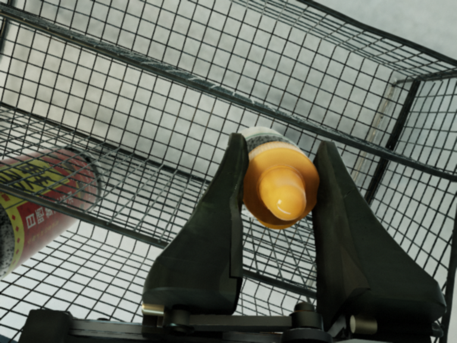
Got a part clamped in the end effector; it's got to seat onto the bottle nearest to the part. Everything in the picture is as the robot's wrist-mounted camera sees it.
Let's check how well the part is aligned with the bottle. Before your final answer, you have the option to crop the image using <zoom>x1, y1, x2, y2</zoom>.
<zoom>180, 70, 390, 280</zoom>
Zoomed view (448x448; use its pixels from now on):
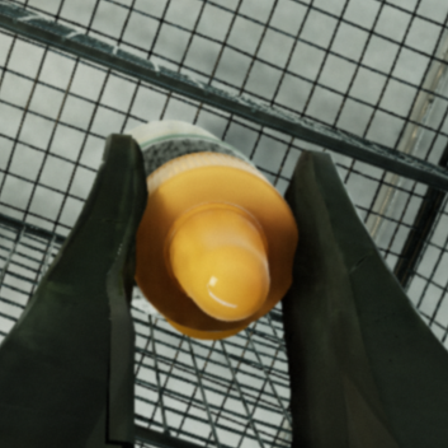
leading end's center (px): [205, 230]
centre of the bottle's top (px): [210, 286]
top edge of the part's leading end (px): [206, 151]
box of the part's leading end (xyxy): [126, 151, 284, 307]
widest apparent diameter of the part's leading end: 158 px
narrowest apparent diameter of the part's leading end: 154 px
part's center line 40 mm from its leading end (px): [228, 280]
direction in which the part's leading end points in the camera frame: [0.03, -0.17, 0.99]
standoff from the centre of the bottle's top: 20.3 mm
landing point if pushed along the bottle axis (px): [194, 213]
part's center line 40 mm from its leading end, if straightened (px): [235, 280]

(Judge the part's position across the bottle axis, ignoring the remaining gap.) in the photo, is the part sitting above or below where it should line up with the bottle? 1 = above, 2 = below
1

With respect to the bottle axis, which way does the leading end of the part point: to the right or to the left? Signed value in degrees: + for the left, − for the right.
-1

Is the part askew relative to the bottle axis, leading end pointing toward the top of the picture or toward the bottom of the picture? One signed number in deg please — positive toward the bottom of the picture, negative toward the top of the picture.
0
